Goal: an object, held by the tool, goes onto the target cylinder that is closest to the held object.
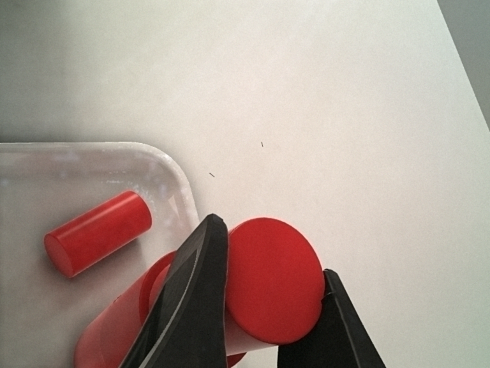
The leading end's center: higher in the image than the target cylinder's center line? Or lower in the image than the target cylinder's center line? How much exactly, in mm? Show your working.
Leading end at (196, 307), target cylinder at (201, 307)
Gap along the axis ≈ 2.5 mm
Pushed straight on, it lands at (193, 309)
Its miss has a component of 3.0 px down in the image
Scale that way ≈ 2.83 px/mm
Offset = 3.0 / 2.83 = 1.1 mm
Answer: lower, 1.1 mm
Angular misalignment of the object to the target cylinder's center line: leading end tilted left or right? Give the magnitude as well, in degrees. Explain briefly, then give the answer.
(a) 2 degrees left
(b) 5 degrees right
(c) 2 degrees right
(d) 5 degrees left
Leading end at (196, 307)
30 mm back along its center line: (240, 291)
If it were straight, that would be at (236, 281)
The difference has a component of 3.9 px right
At about 3.0 px/mm, that's 3.9 / 3.0 = 1.3 mm
Its tail end leans asin(1.3 / 30) = 2° that way, so its leading end points left
Answer: a
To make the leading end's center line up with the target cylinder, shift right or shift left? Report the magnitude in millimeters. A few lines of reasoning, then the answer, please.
Leading end at (196, 307), target cylinder at (201, 307)
Gap along the axis ≈ 2.5 mm
Pushed straight on, it lands at (193, 309)
Its miss has a component of 7.9 px left
Scale that way ≈ 2.67 px/mm
Offset = 7.9 / 2.67 = 3.0 mm
Answer: right, 3.0 mm
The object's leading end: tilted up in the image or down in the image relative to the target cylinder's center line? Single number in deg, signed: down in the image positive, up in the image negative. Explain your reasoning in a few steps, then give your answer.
Leading end at (196, 307)
30 mm back along its center line: (240, 291)
If it were straight, that would be at (236, 281)
The difference has a component of 9.2 px down in the image
At about 3.2 px/mm, that's 9.2 / 3.2 = 2.9 mm
Its tail end leans asin(2.9 / 30) = 6° that way, so its leading end points up in the image
Answer: -6
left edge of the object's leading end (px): (148, 299)
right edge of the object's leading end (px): (240, 315)
